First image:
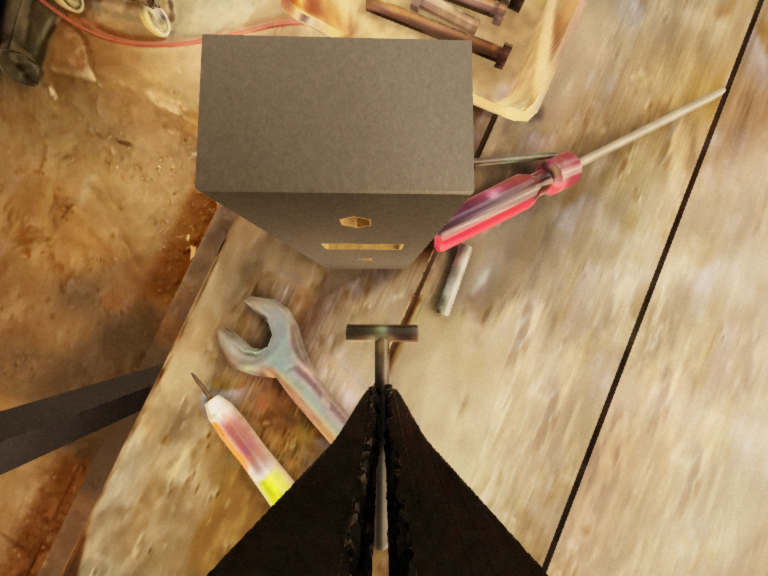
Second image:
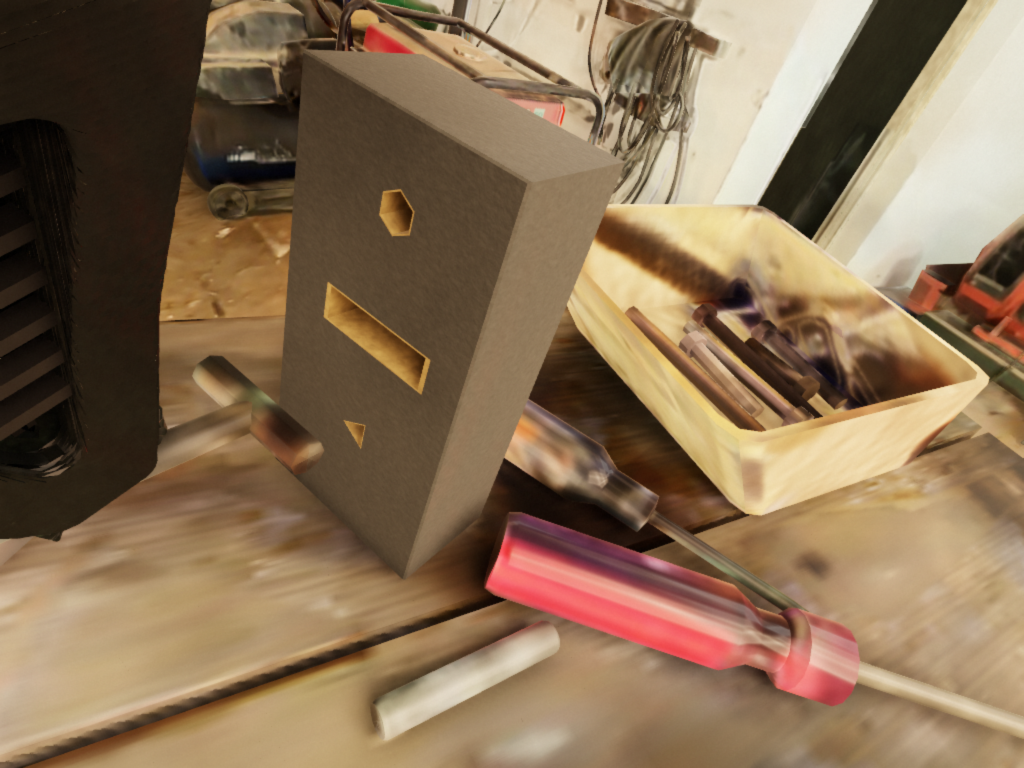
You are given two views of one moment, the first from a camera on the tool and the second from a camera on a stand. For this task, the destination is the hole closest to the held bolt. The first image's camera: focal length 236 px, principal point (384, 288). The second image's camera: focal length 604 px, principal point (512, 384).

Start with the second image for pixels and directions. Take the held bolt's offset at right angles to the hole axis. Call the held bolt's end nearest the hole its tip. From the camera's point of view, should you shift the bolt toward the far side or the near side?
The far side

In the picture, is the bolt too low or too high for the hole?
It's too low in the picture.

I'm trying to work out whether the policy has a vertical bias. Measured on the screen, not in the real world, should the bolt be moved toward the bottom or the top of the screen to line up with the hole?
Top

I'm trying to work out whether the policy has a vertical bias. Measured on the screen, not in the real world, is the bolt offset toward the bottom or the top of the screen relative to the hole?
Bottom

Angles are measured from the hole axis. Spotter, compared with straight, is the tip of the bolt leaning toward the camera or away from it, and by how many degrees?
Away from the camera, 2°
